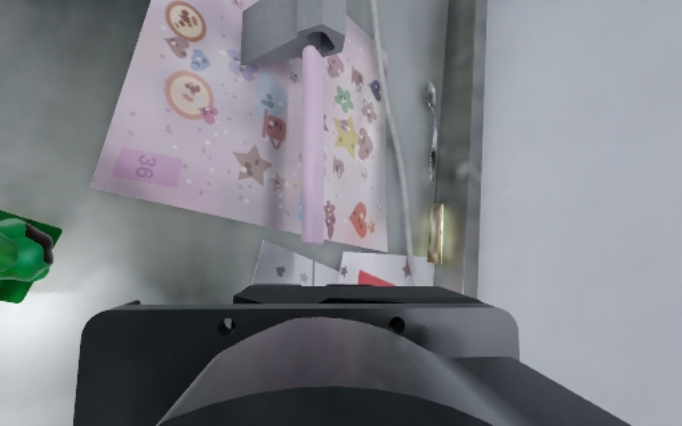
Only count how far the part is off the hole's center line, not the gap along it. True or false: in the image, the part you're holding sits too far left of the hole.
True
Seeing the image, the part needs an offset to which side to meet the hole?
The right
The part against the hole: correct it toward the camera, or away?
away
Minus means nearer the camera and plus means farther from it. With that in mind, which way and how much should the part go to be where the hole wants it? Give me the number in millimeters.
+2.6 mm
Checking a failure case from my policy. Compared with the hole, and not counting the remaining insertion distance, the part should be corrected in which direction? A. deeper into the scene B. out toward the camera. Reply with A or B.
A
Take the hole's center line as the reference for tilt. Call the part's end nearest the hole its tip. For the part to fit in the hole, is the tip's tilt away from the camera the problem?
Yes
